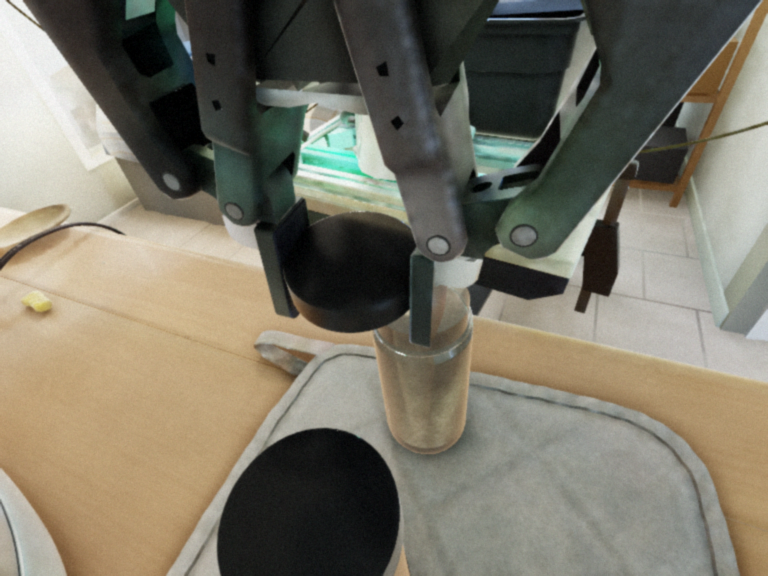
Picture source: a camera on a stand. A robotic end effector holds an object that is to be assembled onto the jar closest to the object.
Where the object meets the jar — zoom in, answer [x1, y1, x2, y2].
[170, 100, 560, 490]
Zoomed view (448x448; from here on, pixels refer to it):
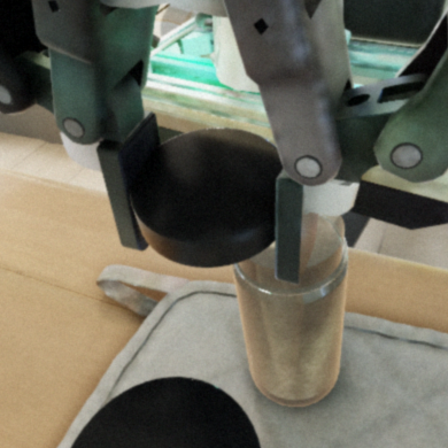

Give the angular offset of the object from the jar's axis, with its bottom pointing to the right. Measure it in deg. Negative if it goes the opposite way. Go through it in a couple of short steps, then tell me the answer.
Bottom at [214, 204]
10 mm back along its center line: [210, 179]
If it were straight, that would be at [209, 177]
The difference has a component of 0.5 px to the right
At about 3.73 px/mm, that's 0.5 / 3.73 = 0.1 mm
Its rear end leans asin(0.1 / 10) = 1° that way, so its bottom points to the left
Answer: -1

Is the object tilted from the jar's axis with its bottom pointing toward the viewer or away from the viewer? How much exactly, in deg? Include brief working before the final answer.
Bottom at [214, 204]
10 mm back along its center line: [210, 179]
If it were straight, that would be at [209, 177]
The difference has a component of 2.6 px toward the viewer
At about 2.28 px/mm, that's 2.6 / 2.28 = 1.1 mm
Its rear end leans asin(1.1 / 10) = 6° that way, so its bottom points away from the viewer
Answer: 6° away

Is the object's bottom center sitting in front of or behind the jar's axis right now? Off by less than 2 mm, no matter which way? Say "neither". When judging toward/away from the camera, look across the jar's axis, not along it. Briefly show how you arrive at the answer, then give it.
Bottom at [214, 204], jar at [287, 227]
Gap along the axis ≈ 17.9 mm
Pushed straight on, it lands at [222, 248]
Its miss has a component of 13.4 px toward the viewer
Scale that way ≈ 2.26 px/mm
Offset = 13.4 / 2.26 = 5.9 mm
Answer: in front
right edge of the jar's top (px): [343, 220]
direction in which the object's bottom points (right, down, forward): [0.07, 0.65, 0.76]
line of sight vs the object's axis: 43°
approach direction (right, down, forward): [0.09, 0.73, 0.68]
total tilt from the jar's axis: 7°
